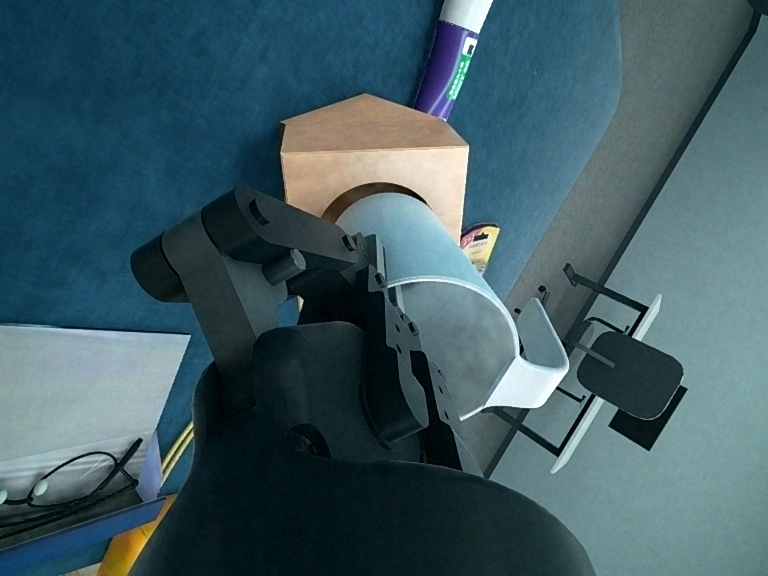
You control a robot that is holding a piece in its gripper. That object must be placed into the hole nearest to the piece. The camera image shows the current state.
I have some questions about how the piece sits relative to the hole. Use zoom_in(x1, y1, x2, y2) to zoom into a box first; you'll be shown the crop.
zoom_in(240, 110, 490, 360)
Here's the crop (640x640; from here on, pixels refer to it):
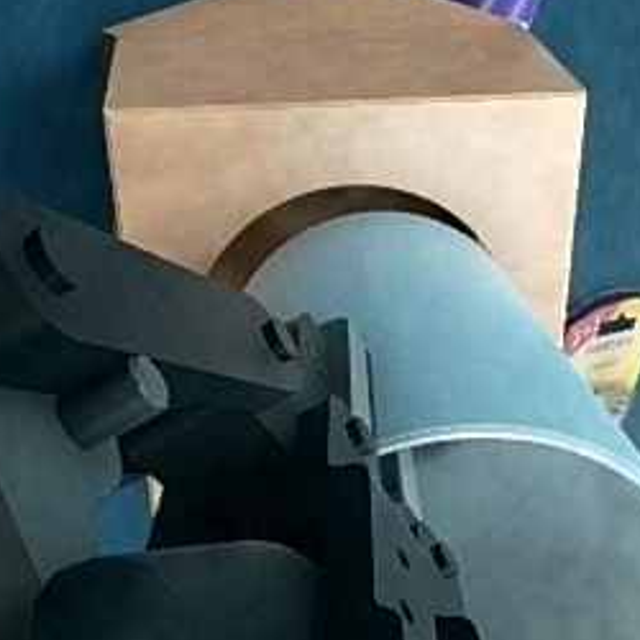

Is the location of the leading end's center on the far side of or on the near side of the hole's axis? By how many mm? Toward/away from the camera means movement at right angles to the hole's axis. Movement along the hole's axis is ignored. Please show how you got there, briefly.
Leading end at (374, 347), hole at (353, 338)
Gap along the axis ≈ 0.5 mm
Pushed straight in, it lands at (374, 346)
Its miss has a component of 13.4 px to the far side
Scale that way ≈ 3.96 px/mm
Offset = 13.4 / 3.96 = 3.4 mm
Answer: 3.4 mm to the far side

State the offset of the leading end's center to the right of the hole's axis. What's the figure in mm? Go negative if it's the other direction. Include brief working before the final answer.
Leading end at (374, 347), hole at (353, 338)
Gap along the axis ≈ 0.5 mm
Pushed straight in, it lands at (374, 346)
Its miss has a component of 18.5 px right
Scale that way ≈ 4.48 px/mm
Offset = 18.5 / 4.48 = 4.1 mm
Answer: 4.1

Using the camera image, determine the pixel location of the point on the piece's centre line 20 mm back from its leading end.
(386, 391)

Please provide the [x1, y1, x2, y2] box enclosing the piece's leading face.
[229, 209, 516, 468]

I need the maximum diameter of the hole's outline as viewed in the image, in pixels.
319

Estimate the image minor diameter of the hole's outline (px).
283

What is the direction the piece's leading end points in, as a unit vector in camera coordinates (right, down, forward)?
[-0.12, -0.53, 0.84]

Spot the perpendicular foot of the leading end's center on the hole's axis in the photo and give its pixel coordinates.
(353, 339)
